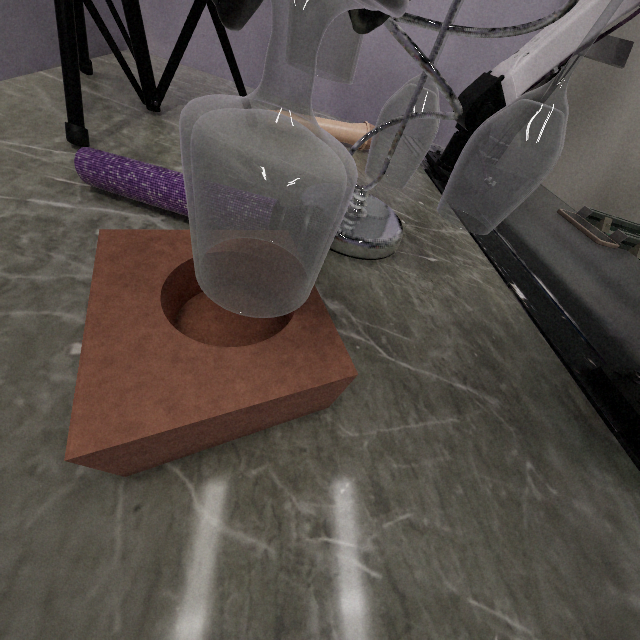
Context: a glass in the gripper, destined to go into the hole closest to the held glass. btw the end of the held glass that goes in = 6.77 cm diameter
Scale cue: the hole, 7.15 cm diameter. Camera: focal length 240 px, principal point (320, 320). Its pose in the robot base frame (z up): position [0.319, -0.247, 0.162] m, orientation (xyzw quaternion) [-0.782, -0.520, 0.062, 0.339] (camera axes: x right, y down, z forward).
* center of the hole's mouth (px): (234, 292)
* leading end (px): (257, 272)
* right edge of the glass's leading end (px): (311, 279)
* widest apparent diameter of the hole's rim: 136 px
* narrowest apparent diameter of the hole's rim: 95 px
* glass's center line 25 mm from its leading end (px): (263, 238)
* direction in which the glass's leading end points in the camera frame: [-0.31, 0.57, 0.76]
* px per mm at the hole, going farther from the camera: 1.3
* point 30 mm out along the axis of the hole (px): (233, 248)
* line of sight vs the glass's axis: 46 deg
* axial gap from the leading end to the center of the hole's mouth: 3.6 mm
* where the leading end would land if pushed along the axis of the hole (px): (257, 277)
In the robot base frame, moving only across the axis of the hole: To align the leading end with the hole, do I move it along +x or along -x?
+x
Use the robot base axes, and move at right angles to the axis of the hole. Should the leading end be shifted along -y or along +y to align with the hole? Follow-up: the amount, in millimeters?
16.5 mm -y
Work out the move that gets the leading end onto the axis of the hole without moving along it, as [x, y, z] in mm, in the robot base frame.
[8.9, -16.5, 0.0]
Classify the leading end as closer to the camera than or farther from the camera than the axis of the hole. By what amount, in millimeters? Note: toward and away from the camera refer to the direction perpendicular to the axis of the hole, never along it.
13.6 mm farther
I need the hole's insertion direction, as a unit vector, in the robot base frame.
[0.00, 0.00, -1.00]
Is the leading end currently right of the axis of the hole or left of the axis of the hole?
right
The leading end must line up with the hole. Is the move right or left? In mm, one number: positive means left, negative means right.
12.8
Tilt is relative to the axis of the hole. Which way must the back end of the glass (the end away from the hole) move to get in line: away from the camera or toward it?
Away from the camera
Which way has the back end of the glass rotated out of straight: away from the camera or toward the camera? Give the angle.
Toward the camera, 2°
